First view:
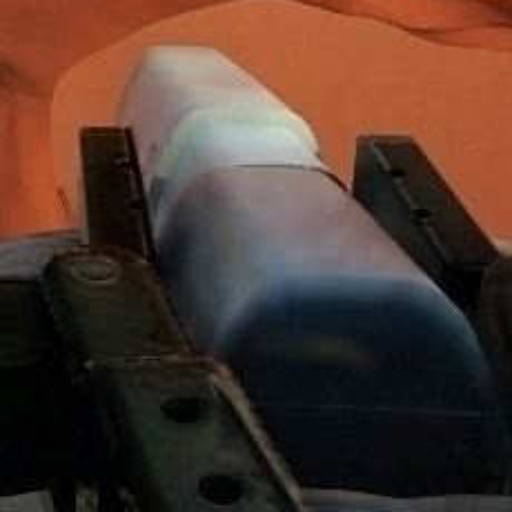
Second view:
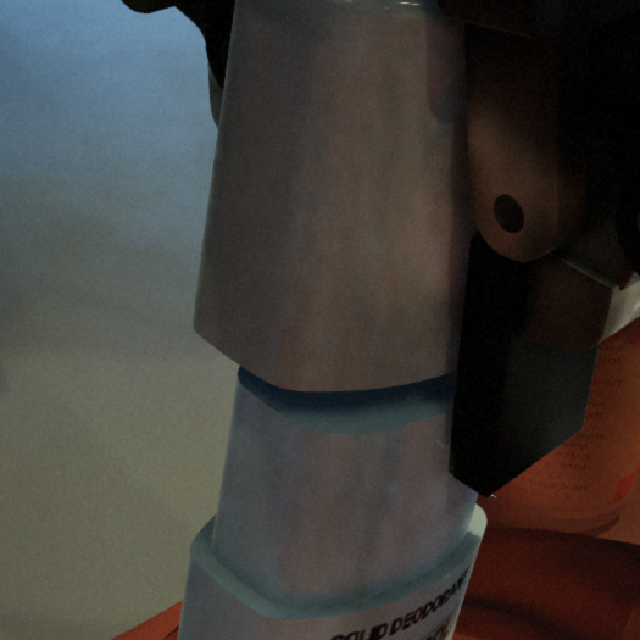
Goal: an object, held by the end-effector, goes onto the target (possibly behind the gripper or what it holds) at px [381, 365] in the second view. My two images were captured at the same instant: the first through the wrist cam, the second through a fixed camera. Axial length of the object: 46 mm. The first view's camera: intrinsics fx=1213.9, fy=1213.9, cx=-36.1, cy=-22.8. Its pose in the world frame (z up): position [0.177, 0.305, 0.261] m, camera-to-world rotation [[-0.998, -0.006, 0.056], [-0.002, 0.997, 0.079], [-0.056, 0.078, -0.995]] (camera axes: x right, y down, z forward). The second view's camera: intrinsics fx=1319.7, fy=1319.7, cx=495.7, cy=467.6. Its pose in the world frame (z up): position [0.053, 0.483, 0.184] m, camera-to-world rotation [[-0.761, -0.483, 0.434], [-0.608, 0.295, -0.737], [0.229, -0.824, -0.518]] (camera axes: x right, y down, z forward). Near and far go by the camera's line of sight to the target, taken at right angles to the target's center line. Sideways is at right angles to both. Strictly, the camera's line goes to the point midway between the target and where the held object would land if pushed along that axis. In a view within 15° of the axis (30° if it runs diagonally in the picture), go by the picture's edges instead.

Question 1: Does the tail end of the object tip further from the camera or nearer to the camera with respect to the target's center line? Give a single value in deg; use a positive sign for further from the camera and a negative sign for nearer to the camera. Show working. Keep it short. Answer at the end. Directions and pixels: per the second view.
Leading end at x=363, y=319
30 mm back along its center line: x=410, y=93
If it were straight, that would be at x=409, y=92
The difference has a component of 0.2 px nearer to the camera
At about 2.53 px/mm, that's 0.2 / 2.53 = 0.1 mm
Its tail end leans asin(0.1 / 30) = 0° that way
Final answer: 0
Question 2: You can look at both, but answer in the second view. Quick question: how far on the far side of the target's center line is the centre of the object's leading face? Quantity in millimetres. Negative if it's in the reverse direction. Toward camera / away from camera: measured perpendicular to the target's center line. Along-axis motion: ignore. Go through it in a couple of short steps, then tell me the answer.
The second view: leading end at x=363, y=319, target at x=381, y=365
The first view: leading end at x=254, y=339, target at x=272, y=312
Let g be the gap along the axis, d the offset away from the second view's camera, and s the offset to the right in the second view
s ≈ -3.5 mm
In the second view it looks 5.3 mm out along the axis: 0.88 g + 0.47 d + 0.01 s = 5.3
In the first view it looks 1.8 mm out along the axis: 0.38 g - 0.92 d - 0.14 s = 1.8
Solving: g = 5.6 mm, d = 0.9 mm
Final answer: 0.9
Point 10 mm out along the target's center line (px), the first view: x=288, y=341
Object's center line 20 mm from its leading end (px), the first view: x=288, y=406
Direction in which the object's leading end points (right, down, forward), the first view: [0.05, -0.08, 1.00]
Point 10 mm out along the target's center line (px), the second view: x=396, y=297
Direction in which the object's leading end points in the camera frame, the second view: [-0.23, 0.82, 0.52]
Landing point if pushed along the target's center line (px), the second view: x=356, y=357
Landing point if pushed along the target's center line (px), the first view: x=247, y=323
